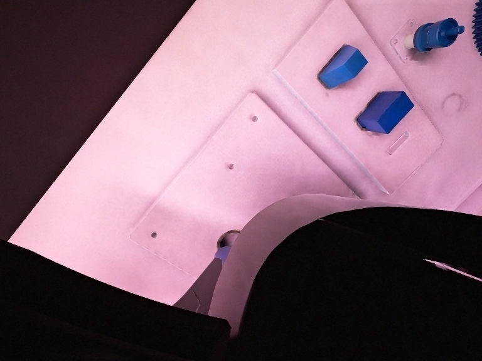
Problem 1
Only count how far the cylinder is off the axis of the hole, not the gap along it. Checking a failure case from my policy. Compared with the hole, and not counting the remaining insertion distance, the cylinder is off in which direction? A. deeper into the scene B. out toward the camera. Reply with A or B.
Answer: A

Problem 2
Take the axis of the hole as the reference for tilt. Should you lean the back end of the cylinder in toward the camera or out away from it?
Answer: away

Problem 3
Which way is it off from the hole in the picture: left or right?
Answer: Left

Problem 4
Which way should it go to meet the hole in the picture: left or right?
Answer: Right
